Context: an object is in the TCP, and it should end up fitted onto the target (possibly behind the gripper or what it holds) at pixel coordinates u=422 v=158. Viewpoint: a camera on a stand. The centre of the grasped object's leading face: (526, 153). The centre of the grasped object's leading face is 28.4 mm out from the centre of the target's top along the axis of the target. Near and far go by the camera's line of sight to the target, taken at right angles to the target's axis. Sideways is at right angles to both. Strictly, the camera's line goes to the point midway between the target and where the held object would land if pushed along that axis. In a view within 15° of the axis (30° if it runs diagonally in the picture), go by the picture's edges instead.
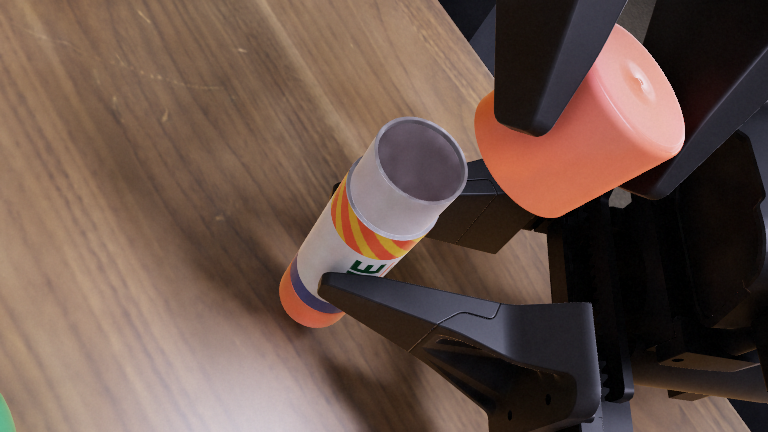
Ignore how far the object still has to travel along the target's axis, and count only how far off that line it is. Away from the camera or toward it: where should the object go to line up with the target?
Away from it
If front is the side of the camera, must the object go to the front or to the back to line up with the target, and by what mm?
To the back, 6.0 mm.
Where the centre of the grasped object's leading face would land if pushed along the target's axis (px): (458, 218)
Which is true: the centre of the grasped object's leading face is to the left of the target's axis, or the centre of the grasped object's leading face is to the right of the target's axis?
Right
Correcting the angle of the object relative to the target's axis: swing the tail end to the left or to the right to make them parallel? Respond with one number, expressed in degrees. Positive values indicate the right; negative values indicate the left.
-11
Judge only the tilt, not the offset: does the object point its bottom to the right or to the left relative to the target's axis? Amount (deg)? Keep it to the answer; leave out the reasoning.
11° left
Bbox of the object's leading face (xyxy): [473, 93, 574, 218]
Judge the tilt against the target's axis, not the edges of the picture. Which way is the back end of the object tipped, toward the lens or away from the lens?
Away from the lens
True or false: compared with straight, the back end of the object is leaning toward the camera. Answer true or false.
false
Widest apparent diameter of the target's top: 103 px
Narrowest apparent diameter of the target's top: 77 px
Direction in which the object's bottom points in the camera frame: [-0.58, 0.40, 0.71]
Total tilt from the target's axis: 14°
